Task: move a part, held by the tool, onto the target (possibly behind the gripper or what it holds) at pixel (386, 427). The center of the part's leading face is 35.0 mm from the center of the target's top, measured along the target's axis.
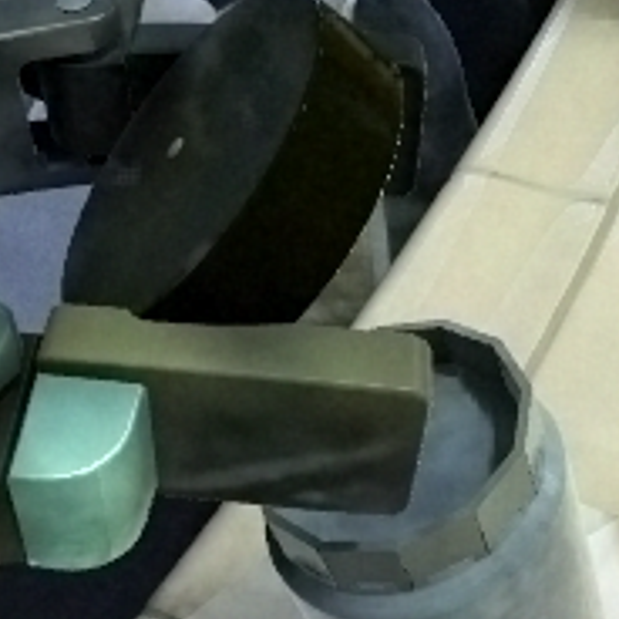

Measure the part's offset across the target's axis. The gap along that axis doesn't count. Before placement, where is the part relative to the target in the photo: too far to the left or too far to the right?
It's too far to the left.

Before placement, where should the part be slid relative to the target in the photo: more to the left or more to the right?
It should be slid more to the right.

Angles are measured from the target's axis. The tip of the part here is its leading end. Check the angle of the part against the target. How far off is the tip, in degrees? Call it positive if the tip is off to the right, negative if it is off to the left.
+26°

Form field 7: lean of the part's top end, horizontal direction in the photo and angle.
Left, 26°

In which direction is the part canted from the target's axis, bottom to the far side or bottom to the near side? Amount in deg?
5° to the near side

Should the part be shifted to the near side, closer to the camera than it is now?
Yes

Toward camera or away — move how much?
2.8 mm toward the camera.
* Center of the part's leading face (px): (263, 210)
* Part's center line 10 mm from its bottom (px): (192, 161)
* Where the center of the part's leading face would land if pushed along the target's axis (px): (365, 420)
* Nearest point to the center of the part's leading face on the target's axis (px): (286, 214)
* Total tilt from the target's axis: 26°
